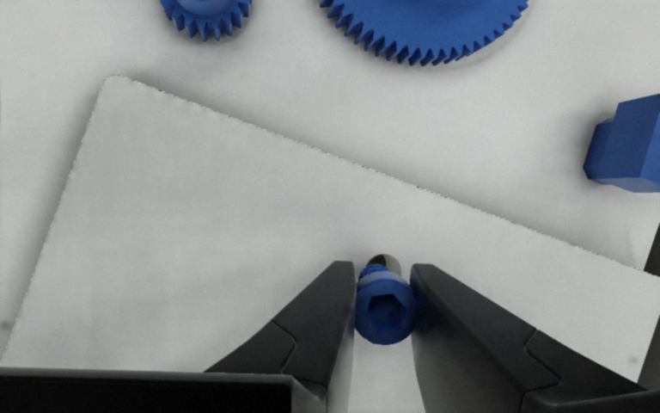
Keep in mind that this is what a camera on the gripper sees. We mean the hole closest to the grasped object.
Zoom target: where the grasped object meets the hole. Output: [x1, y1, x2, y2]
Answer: [290, 180, 440, 330]
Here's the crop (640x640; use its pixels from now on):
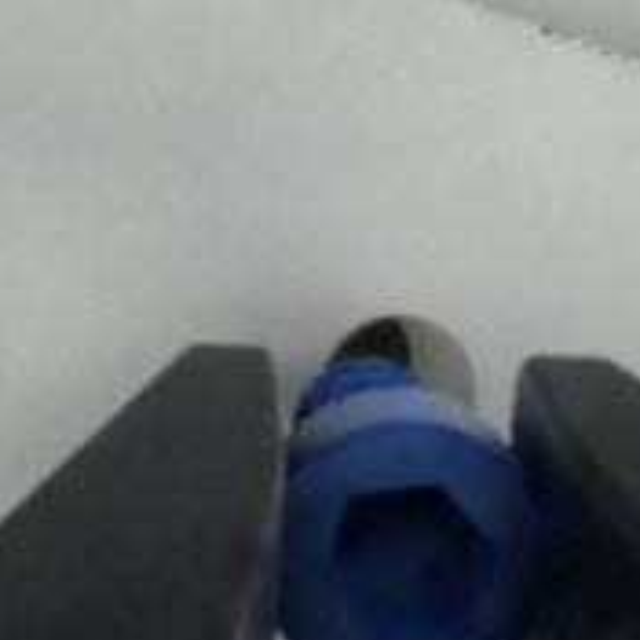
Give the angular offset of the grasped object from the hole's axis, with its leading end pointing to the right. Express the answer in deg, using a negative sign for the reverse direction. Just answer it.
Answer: +9
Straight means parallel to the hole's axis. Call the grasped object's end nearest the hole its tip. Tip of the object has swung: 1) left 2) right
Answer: 2
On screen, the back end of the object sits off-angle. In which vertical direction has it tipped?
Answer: Down
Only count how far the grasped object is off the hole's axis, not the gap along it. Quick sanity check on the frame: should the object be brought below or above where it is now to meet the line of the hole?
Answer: Above
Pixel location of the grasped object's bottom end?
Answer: [364, 427]
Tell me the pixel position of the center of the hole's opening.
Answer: [398, 394]
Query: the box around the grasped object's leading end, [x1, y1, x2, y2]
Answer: [291, 355, 436, 498]
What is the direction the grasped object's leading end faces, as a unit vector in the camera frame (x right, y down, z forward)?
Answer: [0.01, -0.08, 1.00]
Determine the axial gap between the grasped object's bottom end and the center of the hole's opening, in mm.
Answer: 1.9 mm
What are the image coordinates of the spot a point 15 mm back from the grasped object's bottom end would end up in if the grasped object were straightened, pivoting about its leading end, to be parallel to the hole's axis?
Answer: [436, 475]
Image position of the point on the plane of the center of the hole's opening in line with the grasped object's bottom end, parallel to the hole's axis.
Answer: [356, 421]
